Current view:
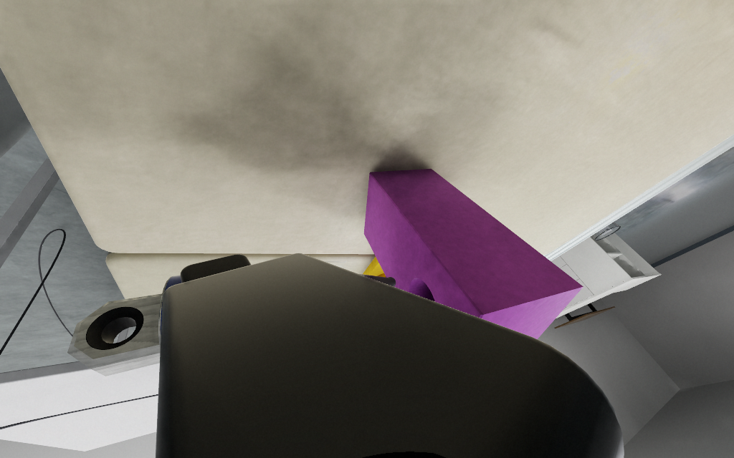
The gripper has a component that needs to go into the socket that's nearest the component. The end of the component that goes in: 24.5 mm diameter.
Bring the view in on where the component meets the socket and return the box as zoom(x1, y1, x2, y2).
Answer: zoom(350, 180, 530, 360)
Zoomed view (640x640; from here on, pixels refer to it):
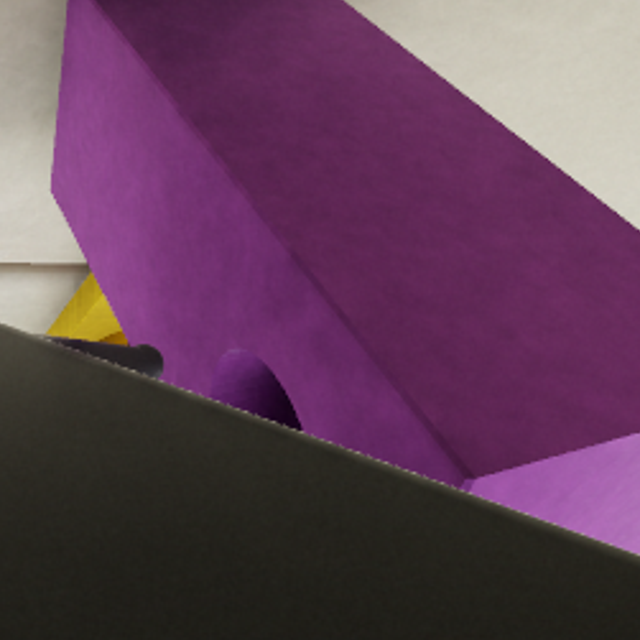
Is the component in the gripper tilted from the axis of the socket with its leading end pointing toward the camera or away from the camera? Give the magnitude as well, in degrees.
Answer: 9° away
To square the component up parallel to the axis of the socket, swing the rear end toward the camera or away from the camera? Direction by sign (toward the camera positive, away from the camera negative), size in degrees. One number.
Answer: -9
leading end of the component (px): (161, 360)
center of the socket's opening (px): (257, 447)
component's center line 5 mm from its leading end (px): (132, 366)
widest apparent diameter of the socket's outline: 211 px
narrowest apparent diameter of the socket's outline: 88 px
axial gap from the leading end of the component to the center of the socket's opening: 11 mm
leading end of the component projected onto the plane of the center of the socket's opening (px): (227, 347)
